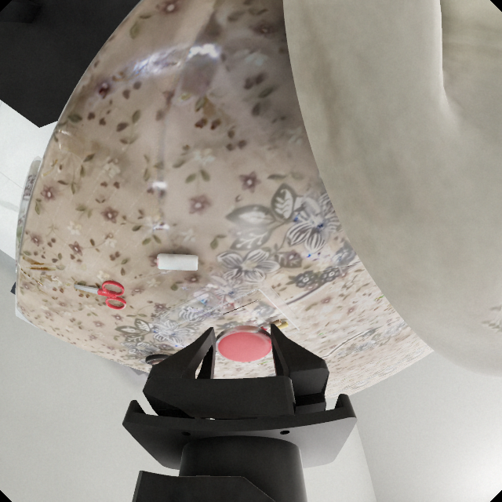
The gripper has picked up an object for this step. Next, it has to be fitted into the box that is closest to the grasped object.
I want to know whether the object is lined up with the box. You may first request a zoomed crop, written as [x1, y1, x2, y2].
[60, 120, 370, 430]
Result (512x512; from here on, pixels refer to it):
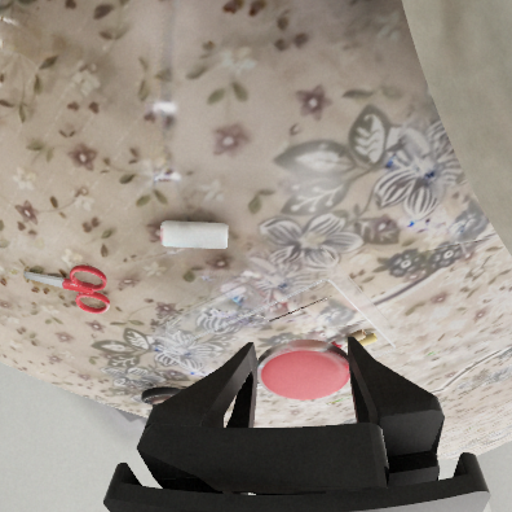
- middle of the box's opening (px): [282, 354]
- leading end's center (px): [303, 367]
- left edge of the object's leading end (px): [256, 369]
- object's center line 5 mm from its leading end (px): [304, 375]
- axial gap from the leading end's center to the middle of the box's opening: 15 mm
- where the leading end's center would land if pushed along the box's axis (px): [300, 341]
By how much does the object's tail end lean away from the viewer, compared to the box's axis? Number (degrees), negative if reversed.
-9
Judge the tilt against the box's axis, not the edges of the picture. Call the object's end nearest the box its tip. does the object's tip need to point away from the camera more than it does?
no
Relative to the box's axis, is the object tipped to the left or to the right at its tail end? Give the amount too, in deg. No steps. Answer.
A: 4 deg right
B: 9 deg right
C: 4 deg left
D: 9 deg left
C
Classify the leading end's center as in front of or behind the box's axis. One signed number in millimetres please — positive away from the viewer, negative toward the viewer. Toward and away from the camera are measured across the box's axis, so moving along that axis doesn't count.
-12
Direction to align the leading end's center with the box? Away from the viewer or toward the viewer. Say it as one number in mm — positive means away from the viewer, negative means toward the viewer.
12
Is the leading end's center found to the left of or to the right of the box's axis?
right
